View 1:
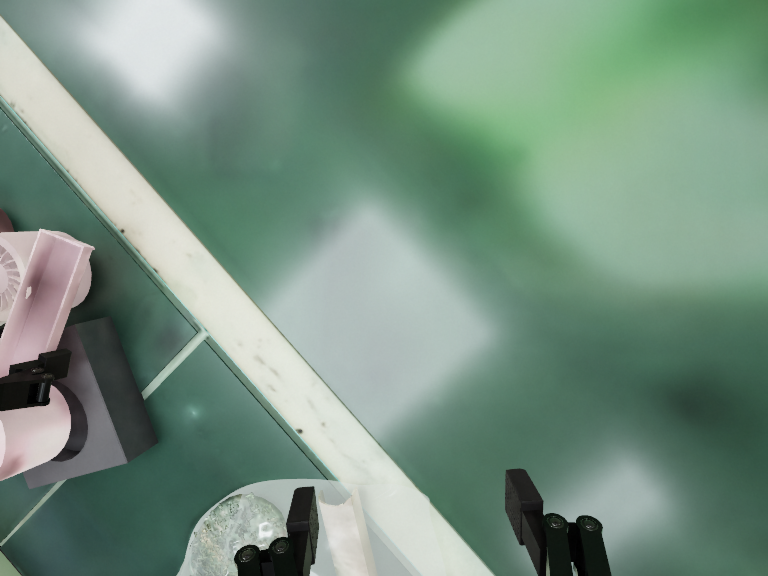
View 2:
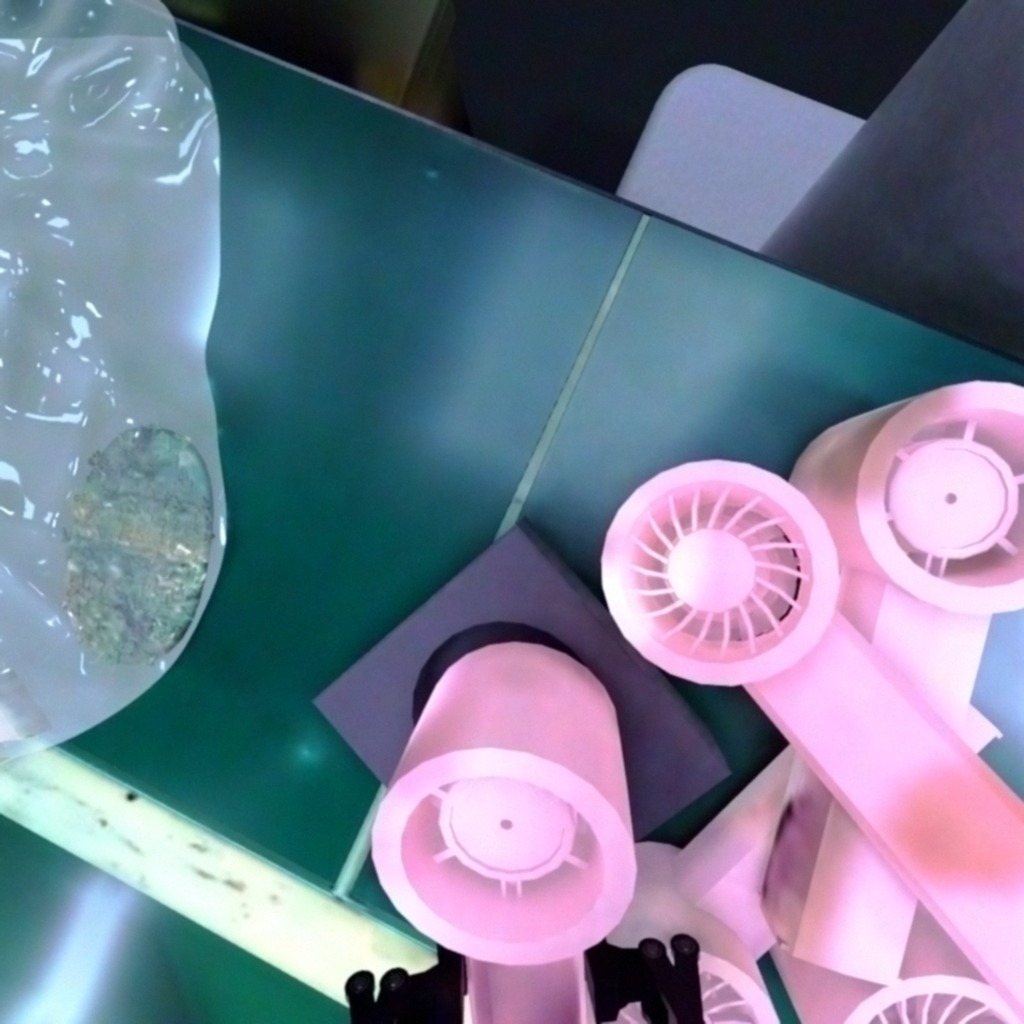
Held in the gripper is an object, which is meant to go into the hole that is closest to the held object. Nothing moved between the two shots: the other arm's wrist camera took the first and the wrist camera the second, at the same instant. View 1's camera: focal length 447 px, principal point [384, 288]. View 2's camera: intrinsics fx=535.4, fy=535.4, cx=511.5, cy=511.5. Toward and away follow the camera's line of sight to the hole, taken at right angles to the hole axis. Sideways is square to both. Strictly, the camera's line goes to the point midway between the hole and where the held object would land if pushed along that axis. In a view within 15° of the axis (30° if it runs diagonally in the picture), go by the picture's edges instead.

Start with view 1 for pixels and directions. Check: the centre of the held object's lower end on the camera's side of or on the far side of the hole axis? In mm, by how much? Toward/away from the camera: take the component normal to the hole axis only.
far side, 4 mm

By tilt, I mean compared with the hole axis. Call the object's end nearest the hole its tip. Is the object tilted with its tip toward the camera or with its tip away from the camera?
It's tilted 7° with its tip away from the camera.

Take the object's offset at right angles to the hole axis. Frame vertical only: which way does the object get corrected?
Toward the bottom

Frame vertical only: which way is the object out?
Toward the top

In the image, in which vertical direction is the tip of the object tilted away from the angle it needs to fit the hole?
Down

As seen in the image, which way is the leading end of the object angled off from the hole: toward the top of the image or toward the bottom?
bottom
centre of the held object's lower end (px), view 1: [33, 421]
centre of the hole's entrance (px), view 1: [51, 420]
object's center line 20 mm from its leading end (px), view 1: [6, 429]
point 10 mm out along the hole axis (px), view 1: [38, 426]
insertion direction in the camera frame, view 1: [0.20, -0.13, 0.97]
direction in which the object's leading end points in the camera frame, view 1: [0.13, 0.03, 0.99]
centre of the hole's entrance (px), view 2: [505, 715]
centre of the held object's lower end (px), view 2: [521, 728]
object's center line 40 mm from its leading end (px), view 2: [504, 834]
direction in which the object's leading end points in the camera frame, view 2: [0.12, -0.25, 0.96]
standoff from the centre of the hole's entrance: 8 mm
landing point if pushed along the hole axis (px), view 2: [523, 716]
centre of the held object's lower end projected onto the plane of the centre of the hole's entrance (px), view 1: [44, 416]
